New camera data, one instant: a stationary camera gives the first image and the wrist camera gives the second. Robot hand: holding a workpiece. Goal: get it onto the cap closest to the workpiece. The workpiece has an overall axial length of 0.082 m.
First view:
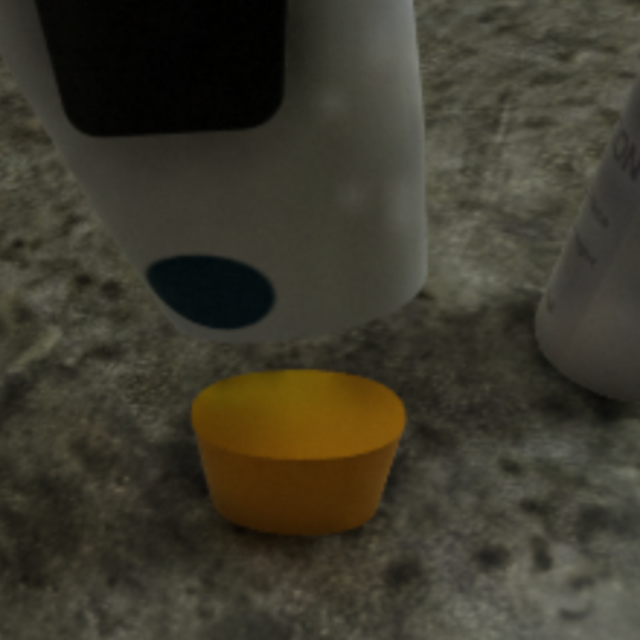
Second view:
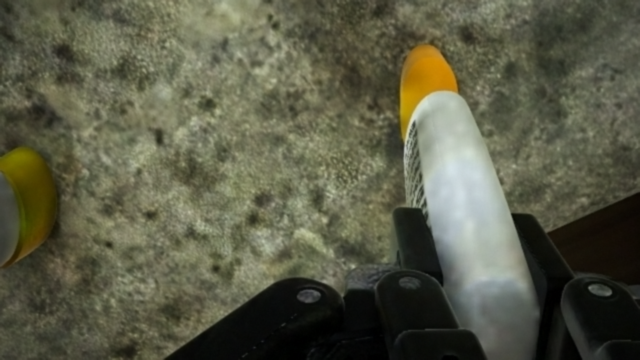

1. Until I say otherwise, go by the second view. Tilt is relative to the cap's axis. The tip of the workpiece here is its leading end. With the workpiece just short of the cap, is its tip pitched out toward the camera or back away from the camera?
Out toward the camera
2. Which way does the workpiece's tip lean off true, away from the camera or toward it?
Toward
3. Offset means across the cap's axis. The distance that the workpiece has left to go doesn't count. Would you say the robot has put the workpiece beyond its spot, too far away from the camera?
Yes
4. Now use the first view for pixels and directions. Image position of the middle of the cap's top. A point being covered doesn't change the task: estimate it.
(293, 412)
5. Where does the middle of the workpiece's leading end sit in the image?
(286, 286)
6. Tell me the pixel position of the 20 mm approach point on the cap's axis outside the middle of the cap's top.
(295, 348)
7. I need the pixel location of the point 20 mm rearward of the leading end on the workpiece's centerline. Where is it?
(254, 196)
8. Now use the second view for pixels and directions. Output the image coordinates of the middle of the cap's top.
(429, 112)
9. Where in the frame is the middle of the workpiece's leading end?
(437, 148)
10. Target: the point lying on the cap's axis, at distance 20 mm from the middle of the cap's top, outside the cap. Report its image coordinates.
(433, 128)
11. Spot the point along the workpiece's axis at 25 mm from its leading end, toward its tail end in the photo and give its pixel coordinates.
(448, 195)
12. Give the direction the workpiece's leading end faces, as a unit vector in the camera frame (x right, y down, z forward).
[0.03, -0.55, 0.84]
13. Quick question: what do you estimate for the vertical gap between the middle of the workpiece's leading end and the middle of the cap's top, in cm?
3.6
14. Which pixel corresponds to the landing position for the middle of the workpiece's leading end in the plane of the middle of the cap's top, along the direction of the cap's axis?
(430, 116)
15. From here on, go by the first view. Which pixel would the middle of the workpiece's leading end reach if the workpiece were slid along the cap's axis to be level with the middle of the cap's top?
(285, 414)
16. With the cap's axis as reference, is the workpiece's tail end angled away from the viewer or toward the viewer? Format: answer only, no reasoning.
toward
